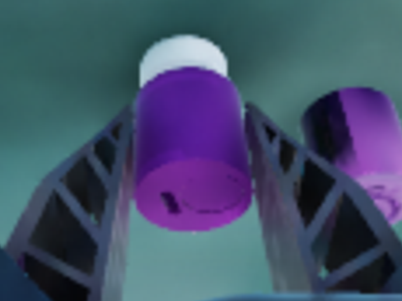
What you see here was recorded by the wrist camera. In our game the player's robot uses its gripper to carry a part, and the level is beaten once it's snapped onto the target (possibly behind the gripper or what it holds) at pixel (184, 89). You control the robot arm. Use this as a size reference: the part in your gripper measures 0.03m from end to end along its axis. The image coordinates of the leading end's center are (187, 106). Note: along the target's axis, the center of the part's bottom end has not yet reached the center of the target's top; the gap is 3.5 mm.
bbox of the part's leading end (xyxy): [134, 65, 240, 141]
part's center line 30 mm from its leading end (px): (193, 198)
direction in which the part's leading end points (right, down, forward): [-0.01, -0.74, 0.67]
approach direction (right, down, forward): [-0.01, -0.77, 0.64]
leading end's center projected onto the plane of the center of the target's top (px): (186, 96)

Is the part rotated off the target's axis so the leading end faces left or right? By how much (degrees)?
0°

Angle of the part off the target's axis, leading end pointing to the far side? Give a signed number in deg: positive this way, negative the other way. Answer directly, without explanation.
2

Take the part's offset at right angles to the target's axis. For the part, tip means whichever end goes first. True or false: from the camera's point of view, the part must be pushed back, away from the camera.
False

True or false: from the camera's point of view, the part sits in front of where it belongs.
False
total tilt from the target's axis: 2°
